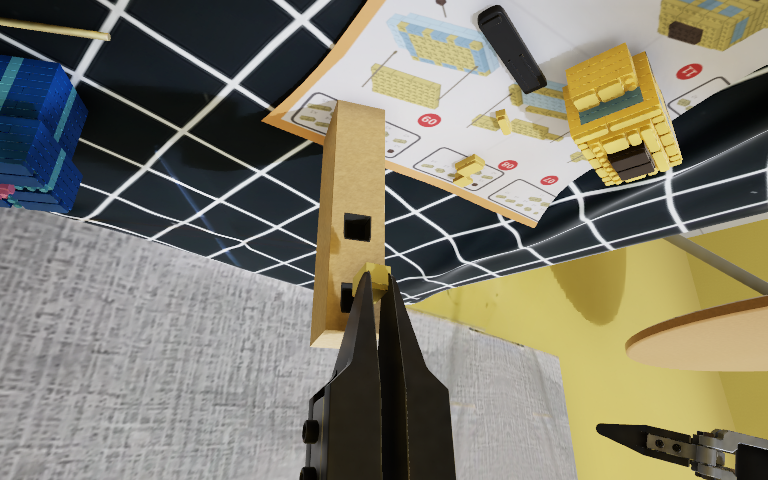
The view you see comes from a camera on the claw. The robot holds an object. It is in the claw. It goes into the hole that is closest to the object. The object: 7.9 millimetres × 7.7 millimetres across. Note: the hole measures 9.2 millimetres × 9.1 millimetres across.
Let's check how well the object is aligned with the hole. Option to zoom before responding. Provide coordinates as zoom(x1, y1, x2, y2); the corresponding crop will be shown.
zoom(310, 250, 410, 350)
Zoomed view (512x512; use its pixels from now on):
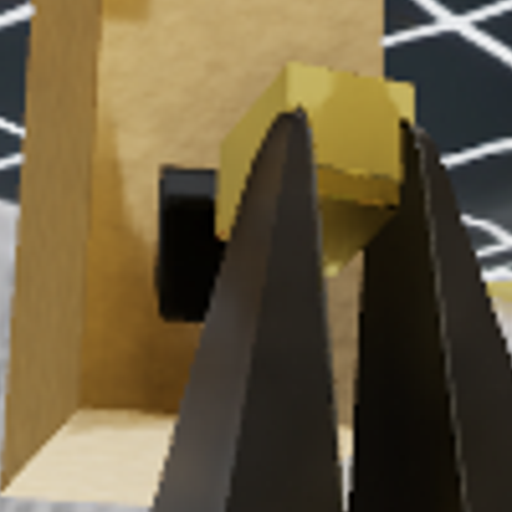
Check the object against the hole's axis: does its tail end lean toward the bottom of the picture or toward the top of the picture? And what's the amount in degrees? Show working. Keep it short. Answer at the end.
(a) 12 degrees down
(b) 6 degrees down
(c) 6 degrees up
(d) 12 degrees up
Leading end at (277, 212)
10 mm back along its center line: (340, 145)
If it were straight, that would be at (324, 161)
The difference has a component of 19.0 px toward the top of the picture
At about 16.66 px/mm, that's 19.0 / 16.66 = 1.1 mm
Its tail end leans asin(1.1 / 10) = 6° that way, so its leading end points toward the bottom of the picture
=> c
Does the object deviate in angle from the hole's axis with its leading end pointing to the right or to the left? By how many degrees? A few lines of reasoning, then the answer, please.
Leading end at (277, 212)
10 mm back along its center line: (340, 145)
If it were straight, that would be at (324, 161)
The difference has a component of 16.3 px to the right
At about 16.87 px/mm, that's 16.3 / 16.87 = 1.0 mm
Its tail end leans asin(1.0 / 10) = 6° that way, so its leading end points to the left
=> left, 6 degrees
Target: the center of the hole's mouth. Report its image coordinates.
(233, 247)
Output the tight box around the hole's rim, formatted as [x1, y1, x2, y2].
[160, 171, 302, 324]
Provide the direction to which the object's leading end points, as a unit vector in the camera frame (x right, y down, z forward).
[-0.40, 0.47, 0.79]
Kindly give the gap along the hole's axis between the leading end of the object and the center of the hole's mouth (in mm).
8.5 mm
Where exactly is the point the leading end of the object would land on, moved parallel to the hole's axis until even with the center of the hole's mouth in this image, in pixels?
(241, 250)
